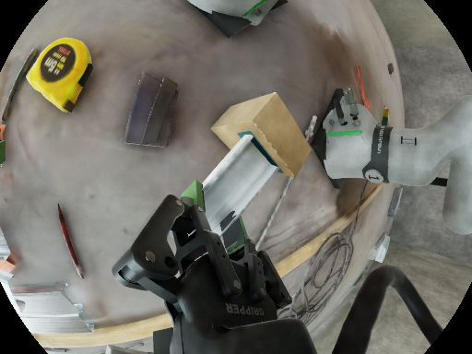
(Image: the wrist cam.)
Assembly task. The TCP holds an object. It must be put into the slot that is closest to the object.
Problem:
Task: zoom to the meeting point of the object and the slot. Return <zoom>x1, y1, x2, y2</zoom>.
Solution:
<zoom>160, 40, 390, 270</zoom>
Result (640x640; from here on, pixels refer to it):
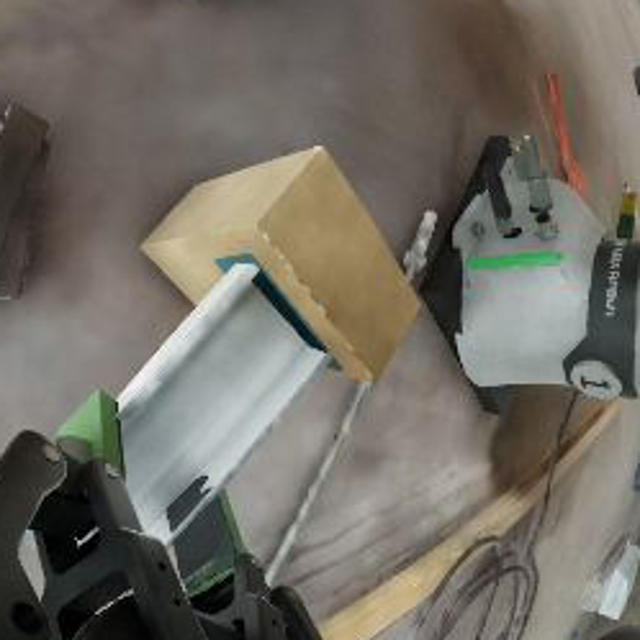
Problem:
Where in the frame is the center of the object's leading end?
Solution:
(285,310)
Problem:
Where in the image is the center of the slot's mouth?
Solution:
(280,315)
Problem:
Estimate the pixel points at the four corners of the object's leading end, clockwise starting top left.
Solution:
(232,261), (254,263), (335,358), (310,349)
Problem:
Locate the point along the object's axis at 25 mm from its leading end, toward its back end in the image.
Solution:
(240,362)
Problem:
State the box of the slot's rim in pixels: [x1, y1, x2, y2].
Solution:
[224, 267, 333, 361]
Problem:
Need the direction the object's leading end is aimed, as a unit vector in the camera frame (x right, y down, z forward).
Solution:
[0.65, -0.76, 0.07]
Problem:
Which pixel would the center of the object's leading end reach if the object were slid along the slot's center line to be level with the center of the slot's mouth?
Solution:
(291,301)
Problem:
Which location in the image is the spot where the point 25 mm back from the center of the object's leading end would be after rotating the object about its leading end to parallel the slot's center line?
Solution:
(246,364)
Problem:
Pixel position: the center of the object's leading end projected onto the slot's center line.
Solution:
(274,324)
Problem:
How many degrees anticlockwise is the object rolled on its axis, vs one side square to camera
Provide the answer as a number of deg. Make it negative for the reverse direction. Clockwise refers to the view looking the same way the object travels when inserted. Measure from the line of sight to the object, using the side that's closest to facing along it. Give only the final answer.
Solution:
-28.3
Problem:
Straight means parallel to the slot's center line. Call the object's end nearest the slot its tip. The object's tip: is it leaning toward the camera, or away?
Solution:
toward
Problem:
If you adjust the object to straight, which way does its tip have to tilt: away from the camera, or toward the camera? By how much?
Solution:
Away from the camera, 8.8 degrees
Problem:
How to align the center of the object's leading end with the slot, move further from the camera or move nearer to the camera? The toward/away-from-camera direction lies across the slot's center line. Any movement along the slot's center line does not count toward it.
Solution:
further
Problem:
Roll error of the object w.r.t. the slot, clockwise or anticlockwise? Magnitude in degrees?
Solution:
3.5° anticlockwise
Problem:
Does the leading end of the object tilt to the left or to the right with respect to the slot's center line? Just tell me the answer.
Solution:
right
